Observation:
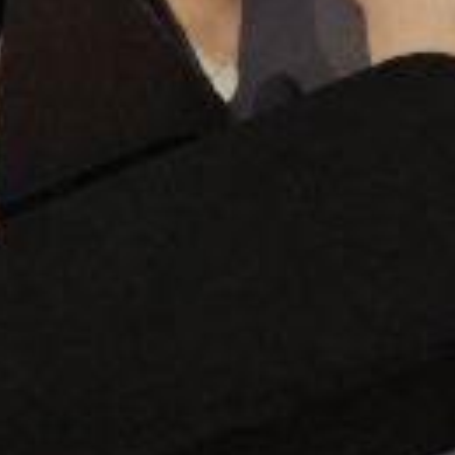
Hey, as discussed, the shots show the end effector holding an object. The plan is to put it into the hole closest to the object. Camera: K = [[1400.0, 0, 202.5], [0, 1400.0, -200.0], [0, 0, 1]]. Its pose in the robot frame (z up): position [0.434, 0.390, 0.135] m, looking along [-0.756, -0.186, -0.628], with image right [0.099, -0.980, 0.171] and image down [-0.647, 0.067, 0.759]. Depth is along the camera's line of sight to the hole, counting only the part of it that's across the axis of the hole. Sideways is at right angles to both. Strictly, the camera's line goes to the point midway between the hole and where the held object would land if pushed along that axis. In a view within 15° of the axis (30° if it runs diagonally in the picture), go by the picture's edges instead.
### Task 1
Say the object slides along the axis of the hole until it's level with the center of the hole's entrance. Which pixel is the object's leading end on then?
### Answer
(242, 106)
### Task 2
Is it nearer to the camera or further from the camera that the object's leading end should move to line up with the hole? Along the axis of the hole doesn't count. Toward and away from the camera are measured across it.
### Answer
nearer
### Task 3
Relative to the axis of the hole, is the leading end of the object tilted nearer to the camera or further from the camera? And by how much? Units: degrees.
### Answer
Unclear from this view: probably between 13 degrees nearer and 16 degrees further. A closer look or another angle would help.
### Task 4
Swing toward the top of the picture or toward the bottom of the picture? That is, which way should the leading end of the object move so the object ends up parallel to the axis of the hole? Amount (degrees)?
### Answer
Unclear from this view: somewhere between 18 degrees up and 11 degrees down. A closer look or another angle would help.
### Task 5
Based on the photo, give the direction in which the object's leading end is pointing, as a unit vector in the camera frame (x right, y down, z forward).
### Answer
[0.38, 0.57, 0.73]
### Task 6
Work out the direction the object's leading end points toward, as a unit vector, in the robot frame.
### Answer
[-0.88, -0.47, 0.04]
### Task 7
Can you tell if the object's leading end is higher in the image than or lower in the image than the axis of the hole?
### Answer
lower
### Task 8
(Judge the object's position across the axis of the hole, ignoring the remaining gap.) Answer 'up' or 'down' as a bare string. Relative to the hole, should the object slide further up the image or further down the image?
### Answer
up
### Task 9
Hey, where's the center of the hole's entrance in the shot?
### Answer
(277, 101)
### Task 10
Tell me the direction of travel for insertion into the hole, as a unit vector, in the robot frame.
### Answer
[-0.85, -0.53, 0.00]
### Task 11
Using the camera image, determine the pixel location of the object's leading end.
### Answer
(216, 84)
